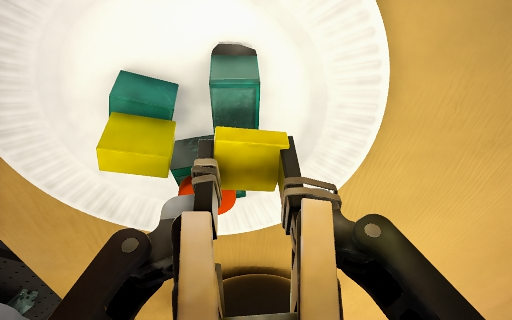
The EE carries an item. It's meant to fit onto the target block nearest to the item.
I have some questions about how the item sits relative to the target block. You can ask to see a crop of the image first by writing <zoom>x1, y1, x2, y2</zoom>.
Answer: <zoom>180, 50, 320, 190</zoom>
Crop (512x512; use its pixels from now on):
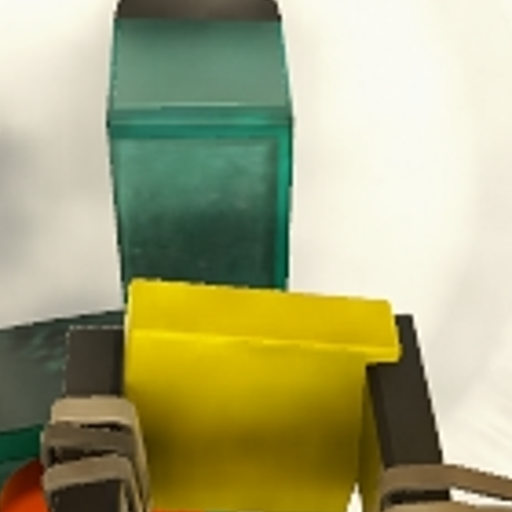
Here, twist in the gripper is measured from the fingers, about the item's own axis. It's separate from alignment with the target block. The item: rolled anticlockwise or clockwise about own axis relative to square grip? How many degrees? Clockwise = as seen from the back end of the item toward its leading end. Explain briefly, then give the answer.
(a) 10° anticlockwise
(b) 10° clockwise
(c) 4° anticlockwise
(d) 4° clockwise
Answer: Across its leading end, its midline runs from [119, 372] to [362, 388]
Square in the fingers, that would run from [120, 387] to [365, 373]
So it's rolled about 10° clockwise
Final answer: b
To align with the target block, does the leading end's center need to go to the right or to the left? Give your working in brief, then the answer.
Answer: Leading end at [243, 380], target block at [203, 230]
Gap along the axis ≈ 24.5 mm
Pushed straight on, it lands at [236, 257]
Its miss has a component of 31.1 px to the right
Scale that way ≈ 7.17 px/mm
Offset = 31.1 / 7.17 = 4.3 mm
Final answer: left
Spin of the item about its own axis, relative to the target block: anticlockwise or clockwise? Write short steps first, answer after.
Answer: Across its leading end, its midline runs from [119, 372] to [362, 388]
Matched to the target block, that would run from [119, 384] to [365, 375]
So it's rolled about 8° clockwise
Final answer: clockwise
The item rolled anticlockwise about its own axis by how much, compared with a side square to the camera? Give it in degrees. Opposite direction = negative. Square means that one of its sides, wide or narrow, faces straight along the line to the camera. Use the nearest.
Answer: -12
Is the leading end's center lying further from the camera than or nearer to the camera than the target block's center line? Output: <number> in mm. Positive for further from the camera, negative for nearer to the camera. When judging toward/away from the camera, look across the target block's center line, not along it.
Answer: 5.0
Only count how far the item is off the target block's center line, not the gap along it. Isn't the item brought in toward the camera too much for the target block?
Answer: No
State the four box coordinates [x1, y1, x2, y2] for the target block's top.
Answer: [104, 117, 296, 328]
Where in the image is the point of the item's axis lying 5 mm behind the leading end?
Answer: [245, 409]
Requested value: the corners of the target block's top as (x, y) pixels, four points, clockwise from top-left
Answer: [104, 120], [296, 117], [288, 324], [124, 328]
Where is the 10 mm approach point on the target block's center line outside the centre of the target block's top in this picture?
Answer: [205, 277]
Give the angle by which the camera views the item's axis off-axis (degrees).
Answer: 46
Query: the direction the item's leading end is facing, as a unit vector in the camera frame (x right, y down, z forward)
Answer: [-0.08, -0.72, 0.69]
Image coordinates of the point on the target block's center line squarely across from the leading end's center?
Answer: [207, 353]
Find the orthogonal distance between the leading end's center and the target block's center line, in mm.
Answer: 6.6
